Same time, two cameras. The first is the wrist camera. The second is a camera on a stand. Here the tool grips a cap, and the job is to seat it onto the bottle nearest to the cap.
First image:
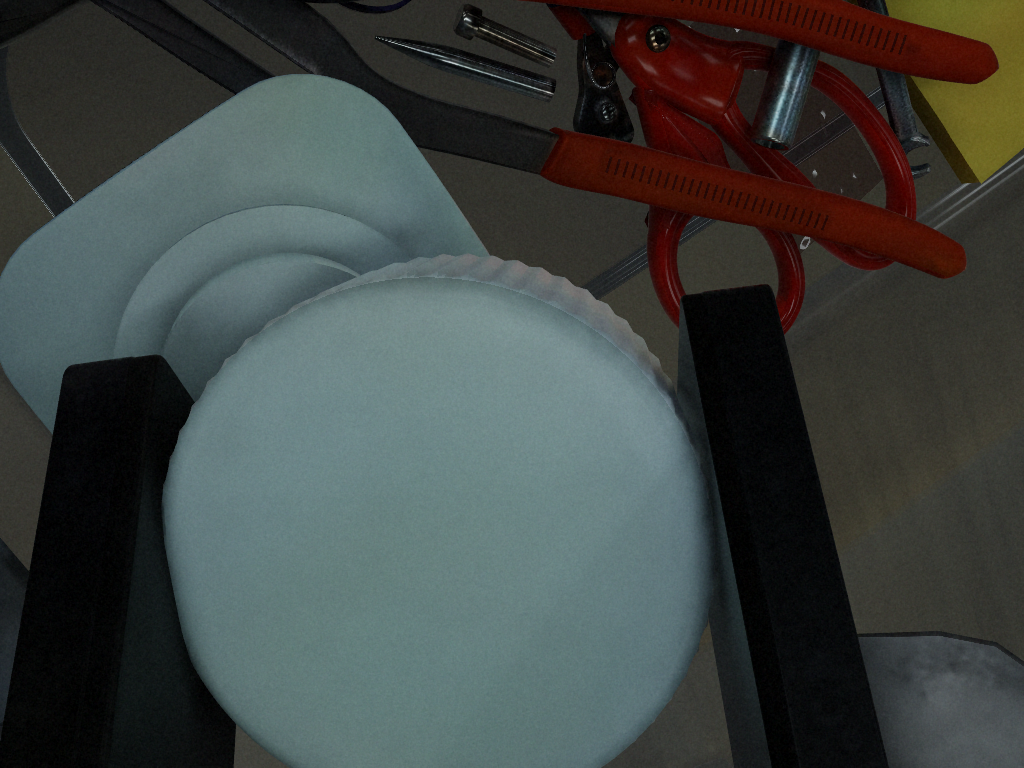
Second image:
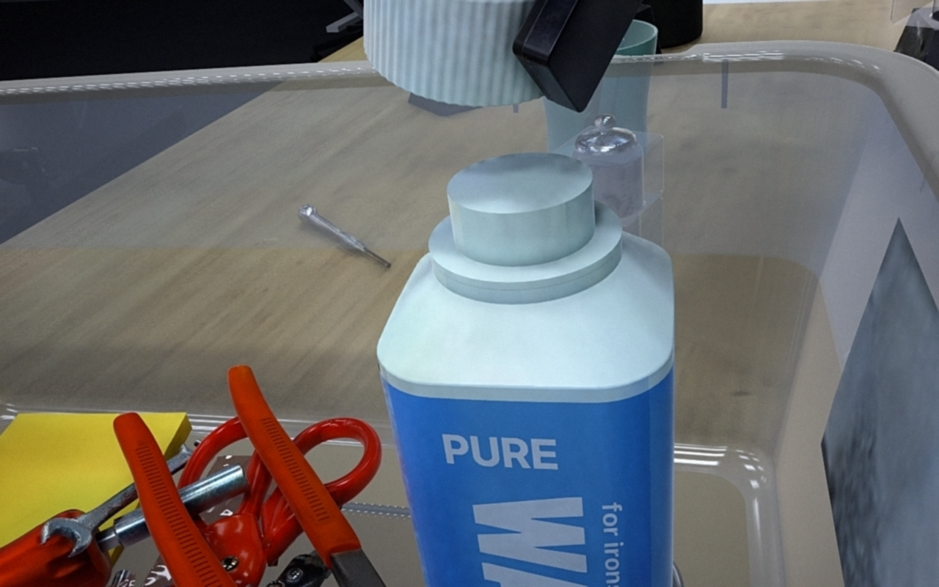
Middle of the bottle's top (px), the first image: (295,395)
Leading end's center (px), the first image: (463,484)
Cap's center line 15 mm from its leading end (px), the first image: (440,537)
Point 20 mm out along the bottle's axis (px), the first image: (306,443)
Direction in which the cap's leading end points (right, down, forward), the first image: [0.07, -0.17, 0.98]
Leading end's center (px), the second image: (470,49)
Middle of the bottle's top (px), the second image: (519,180)
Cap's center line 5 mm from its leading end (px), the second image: (472,25)
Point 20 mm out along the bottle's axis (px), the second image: (509,78)
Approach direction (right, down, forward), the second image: [0.12, 0.85, 0.51]
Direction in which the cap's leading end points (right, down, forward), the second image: [-0.08, 0.71, 0.70]
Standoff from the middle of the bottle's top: 22.7 mm
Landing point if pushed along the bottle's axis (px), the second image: (483,160)
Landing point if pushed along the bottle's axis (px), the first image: (422,425)
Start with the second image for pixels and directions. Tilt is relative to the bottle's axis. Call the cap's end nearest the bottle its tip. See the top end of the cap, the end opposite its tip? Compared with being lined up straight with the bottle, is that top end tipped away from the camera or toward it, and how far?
Toward the camera, 14 degrees.
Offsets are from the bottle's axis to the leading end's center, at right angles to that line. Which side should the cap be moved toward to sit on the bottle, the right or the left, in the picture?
right
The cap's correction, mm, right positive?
6.5 mm
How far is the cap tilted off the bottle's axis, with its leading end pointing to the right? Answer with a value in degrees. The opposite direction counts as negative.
-11
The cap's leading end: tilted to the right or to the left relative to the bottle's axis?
Left
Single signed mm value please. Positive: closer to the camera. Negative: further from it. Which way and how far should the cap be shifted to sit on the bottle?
12.3
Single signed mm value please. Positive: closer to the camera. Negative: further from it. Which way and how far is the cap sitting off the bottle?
-12.3
